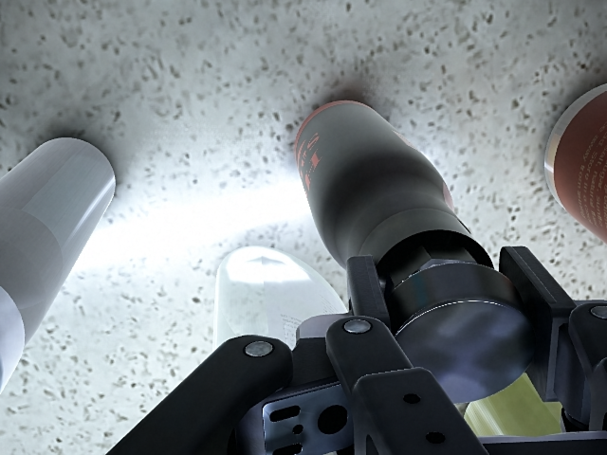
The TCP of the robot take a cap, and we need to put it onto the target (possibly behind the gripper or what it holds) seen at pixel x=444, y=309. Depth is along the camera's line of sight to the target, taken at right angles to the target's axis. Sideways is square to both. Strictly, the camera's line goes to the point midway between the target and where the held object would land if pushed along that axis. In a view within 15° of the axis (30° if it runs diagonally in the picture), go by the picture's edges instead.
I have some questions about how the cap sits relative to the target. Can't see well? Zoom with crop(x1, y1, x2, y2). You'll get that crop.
crop(330, 215, 570, 455)
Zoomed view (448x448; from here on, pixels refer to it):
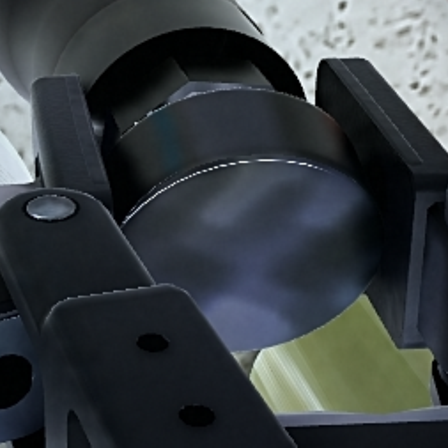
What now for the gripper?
Swing the cap's tail end 11.0° right and 9.8° towards the camera, pivoting on its leading end. Then slide it straight on.
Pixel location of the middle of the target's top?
(213, 175)
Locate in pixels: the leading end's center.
(223, 188)
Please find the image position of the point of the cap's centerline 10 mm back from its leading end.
(240, 246)
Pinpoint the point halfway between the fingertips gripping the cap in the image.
(196, 130)
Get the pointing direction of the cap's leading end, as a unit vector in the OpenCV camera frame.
[-0.02, -0.57, 0.82]
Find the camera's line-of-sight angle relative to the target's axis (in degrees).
32.3°
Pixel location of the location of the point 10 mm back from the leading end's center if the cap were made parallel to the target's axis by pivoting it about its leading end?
(248, 229)
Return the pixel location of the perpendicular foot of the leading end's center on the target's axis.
(222, 190)
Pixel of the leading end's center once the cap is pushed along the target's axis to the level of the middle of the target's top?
(213, 174)
